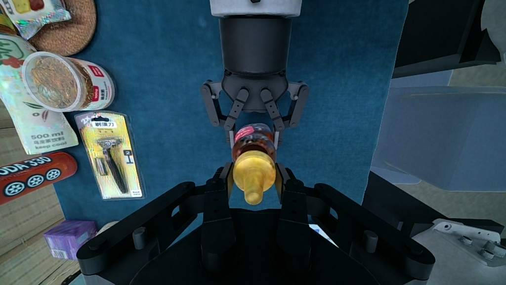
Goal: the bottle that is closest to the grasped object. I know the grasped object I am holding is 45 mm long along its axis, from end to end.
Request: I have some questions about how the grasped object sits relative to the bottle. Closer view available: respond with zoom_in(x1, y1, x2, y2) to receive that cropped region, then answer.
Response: zoom_in(200, 120, 300, 220)
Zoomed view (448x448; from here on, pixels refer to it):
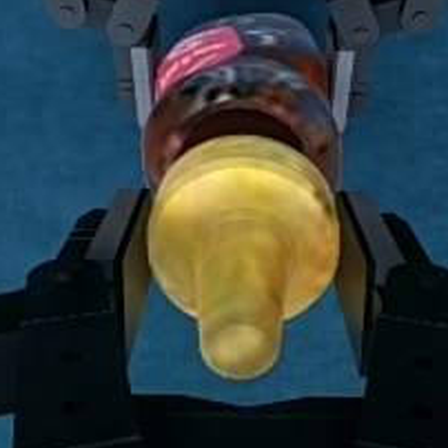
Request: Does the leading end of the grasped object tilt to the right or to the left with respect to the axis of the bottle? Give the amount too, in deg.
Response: 0°
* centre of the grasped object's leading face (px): x=243, y=217
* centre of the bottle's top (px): x=241, y=185
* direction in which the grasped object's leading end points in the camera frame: [0.02, -0.31, 0.95]
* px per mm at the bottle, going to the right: 3.9
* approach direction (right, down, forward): [0.01, -0.26, 0.97]
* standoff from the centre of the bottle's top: 19.2 mm
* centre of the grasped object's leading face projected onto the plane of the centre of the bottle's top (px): x=243, y=186
